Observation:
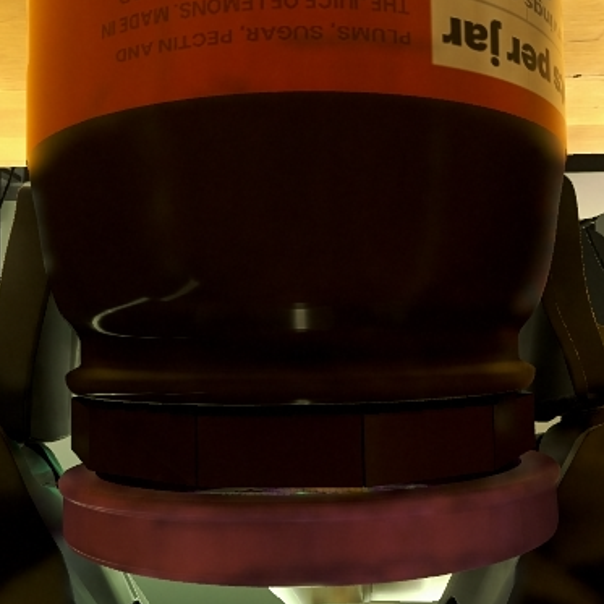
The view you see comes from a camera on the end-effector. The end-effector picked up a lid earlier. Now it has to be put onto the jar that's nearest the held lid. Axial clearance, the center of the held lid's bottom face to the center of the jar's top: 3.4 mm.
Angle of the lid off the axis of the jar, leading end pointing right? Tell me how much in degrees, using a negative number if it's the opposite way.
-1

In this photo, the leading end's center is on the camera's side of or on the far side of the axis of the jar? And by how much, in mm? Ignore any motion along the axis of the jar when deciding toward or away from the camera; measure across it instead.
3.5 mm to the far side

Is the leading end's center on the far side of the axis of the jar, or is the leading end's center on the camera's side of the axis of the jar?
Far side

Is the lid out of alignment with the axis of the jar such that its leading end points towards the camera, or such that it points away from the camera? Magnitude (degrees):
4° away

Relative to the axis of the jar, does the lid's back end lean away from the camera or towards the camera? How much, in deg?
4° towards

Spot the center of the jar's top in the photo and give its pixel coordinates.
(300, 438)

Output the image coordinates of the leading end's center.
(307, 458)

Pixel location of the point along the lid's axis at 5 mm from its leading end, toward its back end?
(308, 494)

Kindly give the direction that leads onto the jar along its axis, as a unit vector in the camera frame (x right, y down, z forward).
[-0.02, -1.00, 0.08]

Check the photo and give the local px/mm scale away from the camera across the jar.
1.1

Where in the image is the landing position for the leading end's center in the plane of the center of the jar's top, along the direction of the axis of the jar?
(306, 434)

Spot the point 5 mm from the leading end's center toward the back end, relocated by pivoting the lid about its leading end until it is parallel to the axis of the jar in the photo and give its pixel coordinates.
(307, 494)
